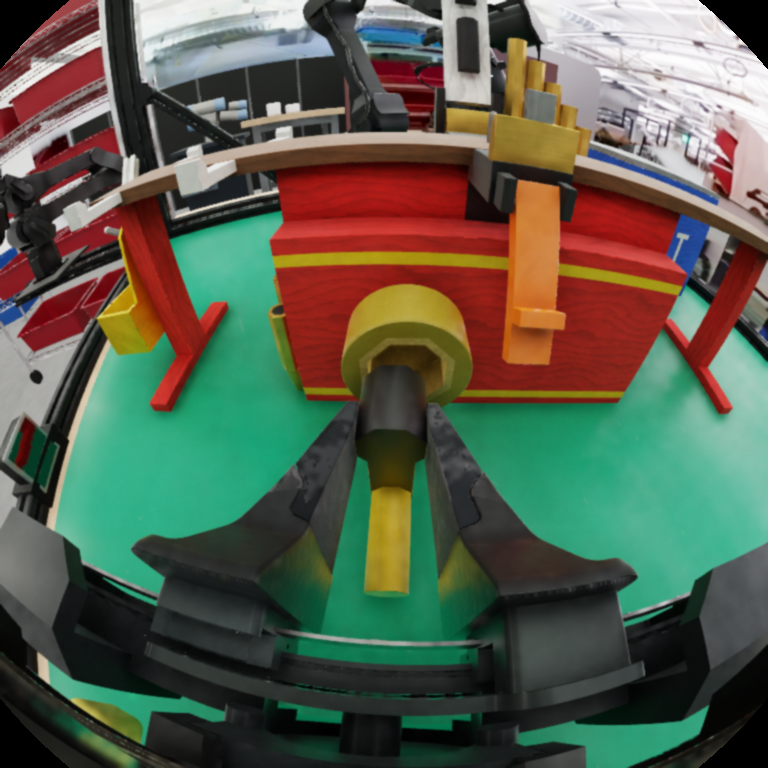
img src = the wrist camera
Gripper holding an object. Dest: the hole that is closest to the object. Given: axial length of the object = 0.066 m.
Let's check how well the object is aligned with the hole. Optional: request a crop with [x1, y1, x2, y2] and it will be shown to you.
[230, 240, 600, 610]
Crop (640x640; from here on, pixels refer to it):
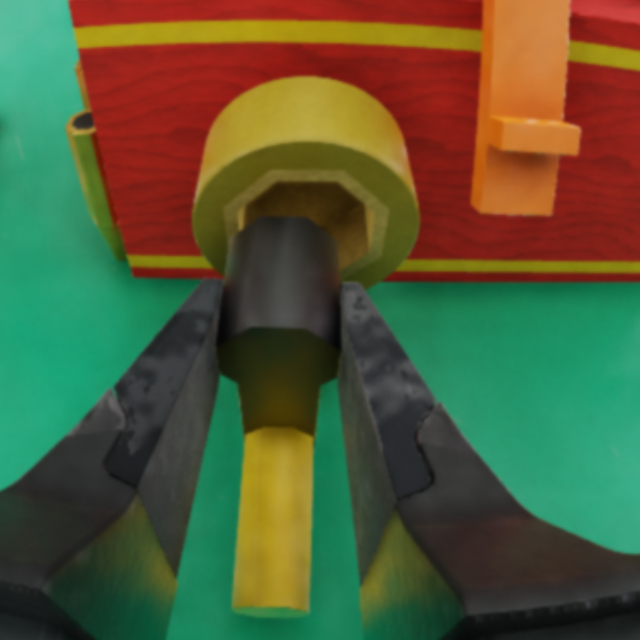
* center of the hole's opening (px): [305, 232]
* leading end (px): [283, 254]
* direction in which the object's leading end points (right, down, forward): [0.05, -0.72, 0.69]
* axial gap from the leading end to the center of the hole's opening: 2.7 mm
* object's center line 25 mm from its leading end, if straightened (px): [280, 355]
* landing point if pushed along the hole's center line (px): [284, 245]
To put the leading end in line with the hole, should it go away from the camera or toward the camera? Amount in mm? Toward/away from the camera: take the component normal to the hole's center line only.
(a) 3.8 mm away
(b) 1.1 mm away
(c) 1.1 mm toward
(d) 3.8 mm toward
d
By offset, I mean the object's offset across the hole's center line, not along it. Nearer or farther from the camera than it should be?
farther
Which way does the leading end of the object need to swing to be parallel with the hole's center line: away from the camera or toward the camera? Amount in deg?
0 degrees
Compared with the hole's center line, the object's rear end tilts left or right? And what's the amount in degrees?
1 degree left
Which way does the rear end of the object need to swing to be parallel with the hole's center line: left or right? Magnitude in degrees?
1 degree right
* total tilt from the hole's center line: 1 degree
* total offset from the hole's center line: 5.9 mm
